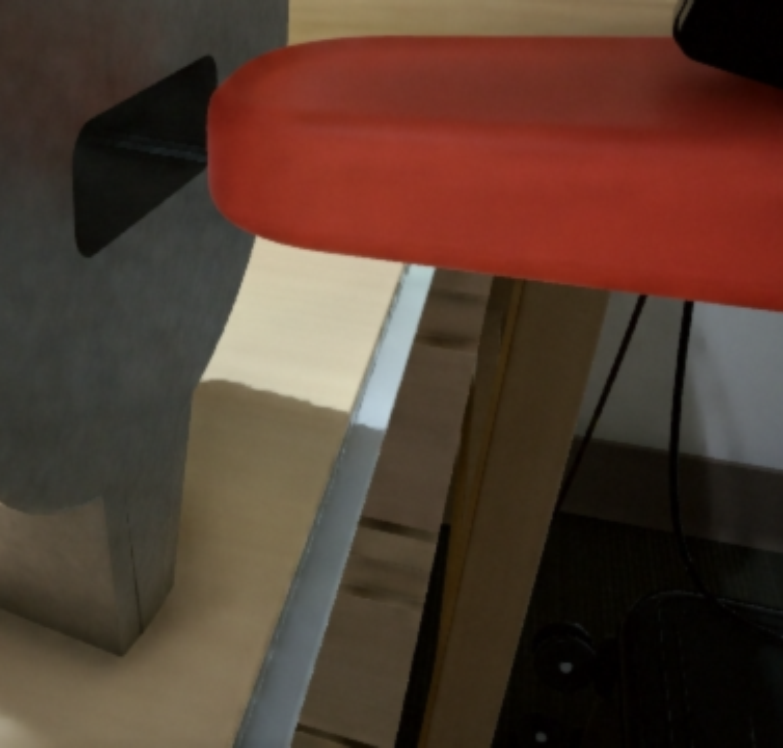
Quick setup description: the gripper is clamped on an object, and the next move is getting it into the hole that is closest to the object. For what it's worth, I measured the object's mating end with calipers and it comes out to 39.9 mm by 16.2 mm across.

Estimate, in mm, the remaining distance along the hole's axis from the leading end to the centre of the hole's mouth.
10.5 mm

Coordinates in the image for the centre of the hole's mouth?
[153, 148]

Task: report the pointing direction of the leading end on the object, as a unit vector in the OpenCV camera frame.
[-0.93, -0.14, 0.35]

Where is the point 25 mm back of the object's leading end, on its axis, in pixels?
[427, 140]

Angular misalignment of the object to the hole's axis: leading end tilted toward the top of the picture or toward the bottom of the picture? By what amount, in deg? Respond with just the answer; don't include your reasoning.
5.4 degrees down

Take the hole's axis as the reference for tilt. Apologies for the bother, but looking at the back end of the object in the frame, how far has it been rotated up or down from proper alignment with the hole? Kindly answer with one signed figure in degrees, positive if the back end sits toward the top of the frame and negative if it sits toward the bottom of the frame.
+5.4°

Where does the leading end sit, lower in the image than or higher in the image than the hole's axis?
Higher

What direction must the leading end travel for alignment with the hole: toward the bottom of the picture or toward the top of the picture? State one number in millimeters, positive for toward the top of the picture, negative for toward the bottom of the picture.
-3.8

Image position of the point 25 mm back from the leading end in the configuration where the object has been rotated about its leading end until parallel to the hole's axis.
[421, 160]

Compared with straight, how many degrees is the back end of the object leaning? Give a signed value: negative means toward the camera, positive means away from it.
+4.6°

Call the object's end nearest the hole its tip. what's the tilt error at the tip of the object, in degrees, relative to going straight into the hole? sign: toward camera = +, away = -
+4.6°

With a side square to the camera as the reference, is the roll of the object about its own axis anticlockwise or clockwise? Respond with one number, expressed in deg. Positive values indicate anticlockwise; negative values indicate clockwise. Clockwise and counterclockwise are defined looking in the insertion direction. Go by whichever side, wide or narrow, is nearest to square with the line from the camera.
+20.3

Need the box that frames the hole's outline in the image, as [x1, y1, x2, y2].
[72, 57, 217, 256]

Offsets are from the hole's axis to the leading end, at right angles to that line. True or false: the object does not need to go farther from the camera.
False

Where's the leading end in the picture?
[220, 128]

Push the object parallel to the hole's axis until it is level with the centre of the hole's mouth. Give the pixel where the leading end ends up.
[145, 116]

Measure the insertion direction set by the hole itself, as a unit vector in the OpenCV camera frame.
[-0.88, -0.24, 0.40]
